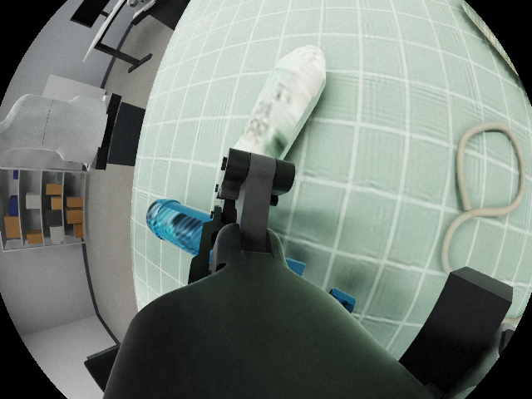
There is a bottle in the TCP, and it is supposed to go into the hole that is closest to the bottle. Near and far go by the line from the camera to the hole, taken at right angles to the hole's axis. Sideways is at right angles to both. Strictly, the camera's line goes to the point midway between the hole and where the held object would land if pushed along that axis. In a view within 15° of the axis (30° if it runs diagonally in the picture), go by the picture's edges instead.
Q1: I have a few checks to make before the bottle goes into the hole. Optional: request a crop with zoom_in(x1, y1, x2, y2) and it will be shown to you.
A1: zoom_in(290, 230, 390, 330)
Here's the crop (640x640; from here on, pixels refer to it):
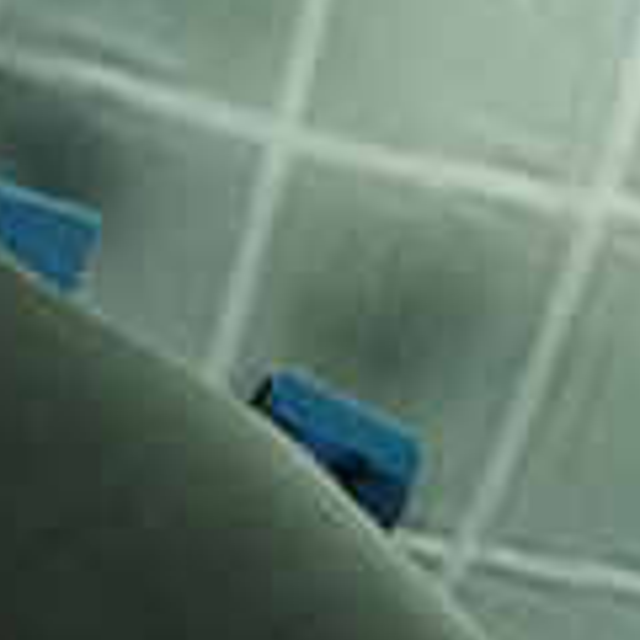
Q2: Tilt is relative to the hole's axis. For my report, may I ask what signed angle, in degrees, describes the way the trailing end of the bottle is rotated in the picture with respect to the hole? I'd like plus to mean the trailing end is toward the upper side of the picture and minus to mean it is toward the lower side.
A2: -10°
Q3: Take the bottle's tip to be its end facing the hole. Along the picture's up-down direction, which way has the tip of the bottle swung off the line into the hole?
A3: Upward
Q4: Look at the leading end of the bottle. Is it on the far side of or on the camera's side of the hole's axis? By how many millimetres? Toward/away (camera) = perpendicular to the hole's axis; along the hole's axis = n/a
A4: Can't tell exactly from this view: probably between 7.0 mm to the camera's side and 12.0 mm to the far side. A closer look or another angle would help.
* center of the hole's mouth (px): (237, 436)
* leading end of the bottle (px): (81, 272)
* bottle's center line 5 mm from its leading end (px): (40, 259)
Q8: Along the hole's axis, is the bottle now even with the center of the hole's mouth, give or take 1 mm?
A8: no
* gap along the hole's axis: 24.9 mm
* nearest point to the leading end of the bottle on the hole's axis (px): (44, 337)
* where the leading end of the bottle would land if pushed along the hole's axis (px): (273, 369)
